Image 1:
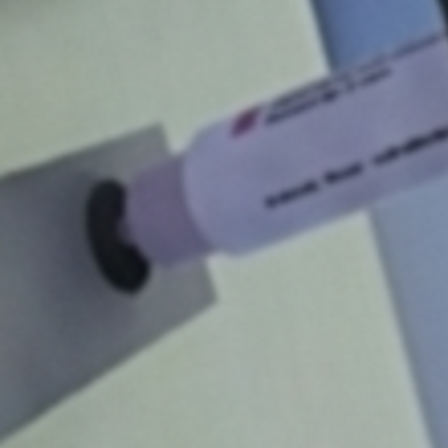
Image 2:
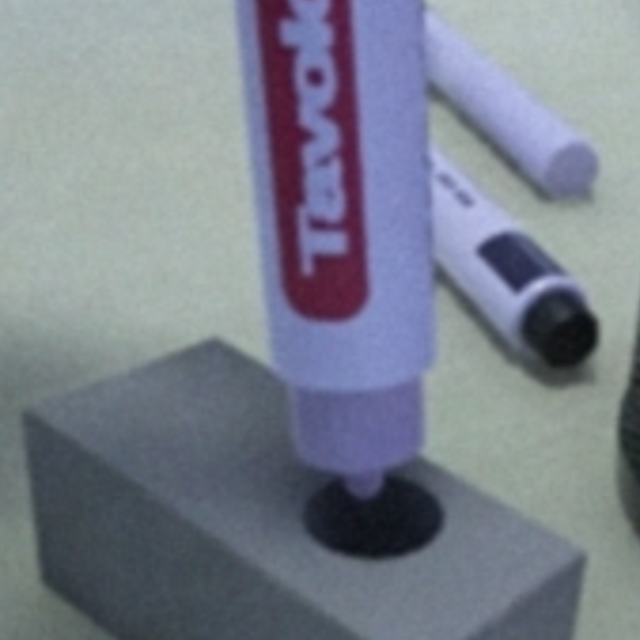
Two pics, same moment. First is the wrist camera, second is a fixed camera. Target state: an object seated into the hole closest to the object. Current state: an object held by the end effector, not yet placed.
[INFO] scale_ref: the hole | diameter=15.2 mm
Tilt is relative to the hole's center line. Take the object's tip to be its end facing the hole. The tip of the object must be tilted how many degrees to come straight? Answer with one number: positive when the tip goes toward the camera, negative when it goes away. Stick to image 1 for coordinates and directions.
+9.3°
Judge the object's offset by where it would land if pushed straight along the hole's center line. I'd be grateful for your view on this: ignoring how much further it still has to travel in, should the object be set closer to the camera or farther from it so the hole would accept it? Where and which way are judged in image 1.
farther
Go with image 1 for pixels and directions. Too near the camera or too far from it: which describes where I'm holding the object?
Too near the camera.
